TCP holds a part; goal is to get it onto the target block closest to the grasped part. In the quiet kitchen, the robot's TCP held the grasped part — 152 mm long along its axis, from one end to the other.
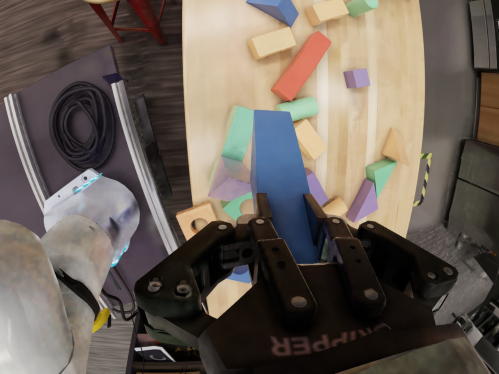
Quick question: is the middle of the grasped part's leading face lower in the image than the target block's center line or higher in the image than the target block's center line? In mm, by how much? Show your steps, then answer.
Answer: Leading end at (269, 146), target block at (240, 133)
Gap along the axis ≈ 155.3 mm
Pushed straight on, it lands at (243, 132)
Its miss has a component of 1.4 px up in the image
Scale that way ≈ 0.61 px/mm
Offset = 1.4 / 0.61 = 2.3 mm
Answer: 2.3 mm higher

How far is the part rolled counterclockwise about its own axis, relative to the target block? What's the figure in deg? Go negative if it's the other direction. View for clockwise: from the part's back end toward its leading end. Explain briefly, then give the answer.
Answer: Across its leading end, its midline runs from (251, 146) to (286, 147)
Matched to the target block, that would run from (252, 141) to (285, 152)
So it's rolled about 16° counterclockwise
Answer: +16

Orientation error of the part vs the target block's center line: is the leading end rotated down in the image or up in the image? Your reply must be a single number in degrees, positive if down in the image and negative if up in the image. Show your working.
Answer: Leading end at (269, 146)
50 mm back along its center line: (276, 159)
If it were straight, that would be at (285, 156)
The difference has a component of 2.9 px down in the image
At about 1.17 px/mm, that's 2.9 / 1.17 = 2.5 mm
Its back end leans asin(2.5 / 50) = 3° that way, so its leading end points up in the image
Answer: -3

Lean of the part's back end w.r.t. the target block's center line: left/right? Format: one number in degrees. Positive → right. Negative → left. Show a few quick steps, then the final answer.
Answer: Leading end at (269, 146)
50 mm back along its center line: (276, 159)
If it were straight, that would be at (285, 156)
The difference has a component of 8.8 px left
At about 1.13 px/mm, that's 8.8 / 1.13 = 7.8 mm
Its back end leans asin(7.8 / 50) = 9° that way, so its leading end points right
Answer: -9

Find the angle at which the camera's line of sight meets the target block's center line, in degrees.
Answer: 11

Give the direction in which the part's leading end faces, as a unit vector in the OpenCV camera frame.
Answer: [-0.04, -0.36, 0.93]

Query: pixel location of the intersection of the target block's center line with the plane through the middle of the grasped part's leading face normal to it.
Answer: (264, 149)
